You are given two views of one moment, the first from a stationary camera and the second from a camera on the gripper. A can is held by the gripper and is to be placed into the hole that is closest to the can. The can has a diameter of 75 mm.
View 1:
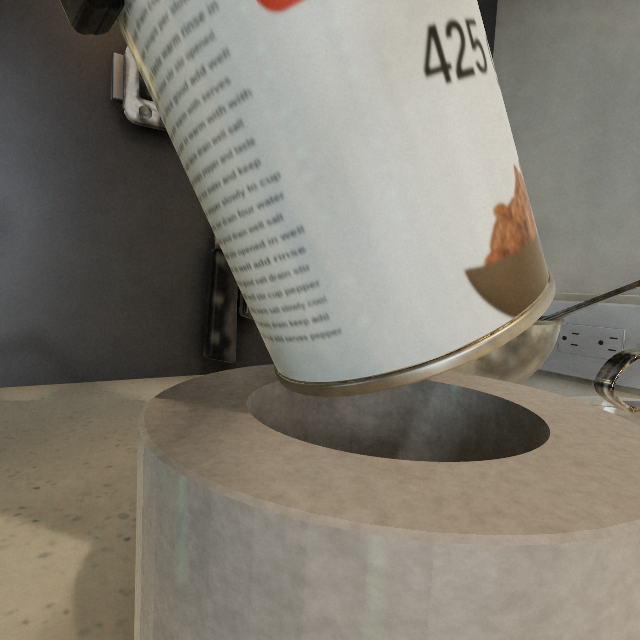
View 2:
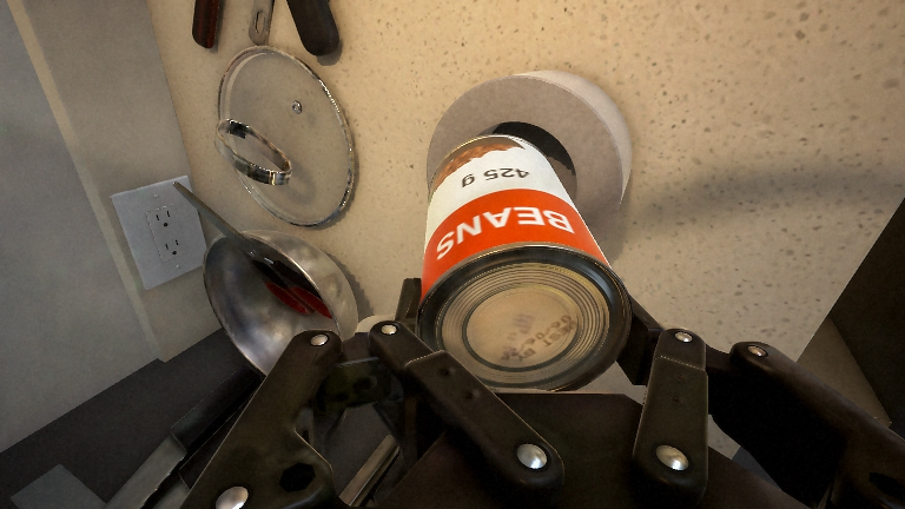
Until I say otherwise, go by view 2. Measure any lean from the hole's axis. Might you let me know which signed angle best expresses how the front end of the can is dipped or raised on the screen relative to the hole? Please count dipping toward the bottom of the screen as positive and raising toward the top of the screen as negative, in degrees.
-6°
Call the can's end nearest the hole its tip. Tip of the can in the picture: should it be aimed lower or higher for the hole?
lower
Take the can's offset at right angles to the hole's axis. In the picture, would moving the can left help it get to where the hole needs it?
No
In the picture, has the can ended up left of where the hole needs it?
Yes
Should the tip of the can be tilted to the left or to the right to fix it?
The tip should be tilted to the right.
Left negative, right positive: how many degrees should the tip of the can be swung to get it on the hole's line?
26°
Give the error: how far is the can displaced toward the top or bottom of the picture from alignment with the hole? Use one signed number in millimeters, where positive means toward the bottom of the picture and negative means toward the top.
+2.1 mm
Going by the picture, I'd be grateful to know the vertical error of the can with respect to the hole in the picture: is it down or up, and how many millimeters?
Down, 2.1 mm
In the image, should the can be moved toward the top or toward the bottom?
Top
